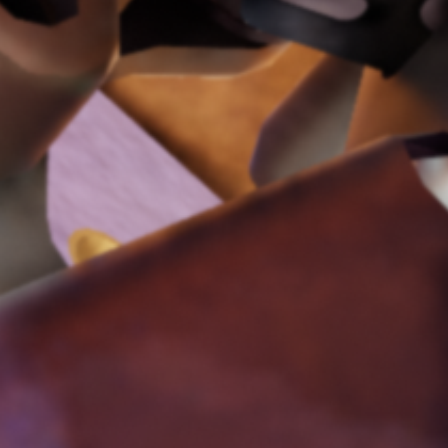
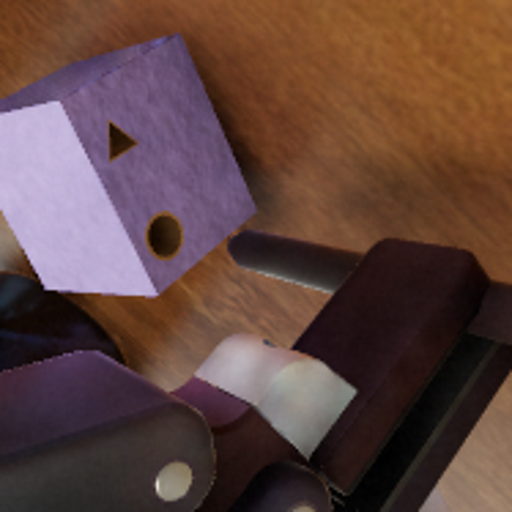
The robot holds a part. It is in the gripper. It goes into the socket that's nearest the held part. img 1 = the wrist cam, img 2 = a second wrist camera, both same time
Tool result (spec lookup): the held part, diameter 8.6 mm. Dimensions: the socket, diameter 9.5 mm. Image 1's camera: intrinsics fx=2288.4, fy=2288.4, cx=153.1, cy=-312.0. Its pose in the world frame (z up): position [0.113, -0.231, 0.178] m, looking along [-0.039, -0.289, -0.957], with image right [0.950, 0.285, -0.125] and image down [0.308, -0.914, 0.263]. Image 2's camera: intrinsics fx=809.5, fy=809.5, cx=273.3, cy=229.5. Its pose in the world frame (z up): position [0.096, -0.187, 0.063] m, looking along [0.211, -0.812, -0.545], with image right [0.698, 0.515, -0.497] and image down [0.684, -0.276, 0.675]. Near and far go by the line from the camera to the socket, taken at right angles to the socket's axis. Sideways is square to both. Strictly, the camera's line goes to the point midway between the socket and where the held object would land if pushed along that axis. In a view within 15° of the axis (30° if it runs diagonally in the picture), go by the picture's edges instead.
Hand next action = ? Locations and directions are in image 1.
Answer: Swing the part's rear end 15 deg away from the viewer, pivoting on its leading end. Shift the part 5.4 mm to the left and 4.6 mm toward the viewer. Then guide it straight in.
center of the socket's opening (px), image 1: (114, 272)
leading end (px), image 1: (271, 178)
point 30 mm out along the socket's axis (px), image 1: (301, 60)
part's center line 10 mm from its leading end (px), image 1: (326, 118)
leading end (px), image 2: (237, 246)
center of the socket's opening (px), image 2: (164, 236)
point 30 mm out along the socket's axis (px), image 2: (259, 234)
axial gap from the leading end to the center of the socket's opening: 16.9 mm
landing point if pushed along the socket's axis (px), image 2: (187, 246)
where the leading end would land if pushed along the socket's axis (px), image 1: (168, 293)

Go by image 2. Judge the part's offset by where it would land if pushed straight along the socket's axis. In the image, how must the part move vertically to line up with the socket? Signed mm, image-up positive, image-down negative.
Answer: +2.5 mm

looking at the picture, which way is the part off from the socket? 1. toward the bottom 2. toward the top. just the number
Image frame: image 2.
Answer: 1
